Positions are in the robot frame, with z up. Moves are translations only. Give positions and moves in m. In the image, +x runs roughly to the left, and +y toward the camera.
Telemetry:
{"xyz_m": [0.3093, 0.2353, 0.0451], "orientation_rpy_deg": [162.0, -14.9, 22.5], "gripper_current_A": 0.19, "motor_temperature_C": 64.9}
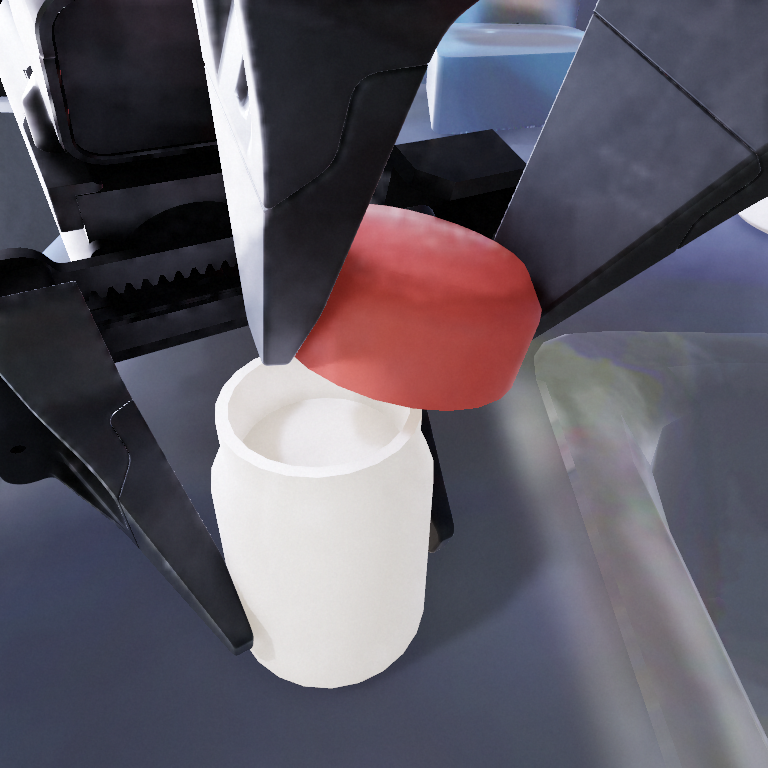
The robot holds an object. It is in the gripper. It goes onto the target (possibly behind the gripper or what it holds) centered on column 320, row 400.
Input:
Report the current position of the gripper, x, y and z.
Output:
[0.3093, 0.2353, 0.0451]
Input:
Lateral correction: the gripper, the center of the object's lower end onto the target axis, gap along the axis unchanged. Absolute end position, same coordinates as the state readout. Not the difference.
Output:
[0.3226, 0.2429, 0.0451]
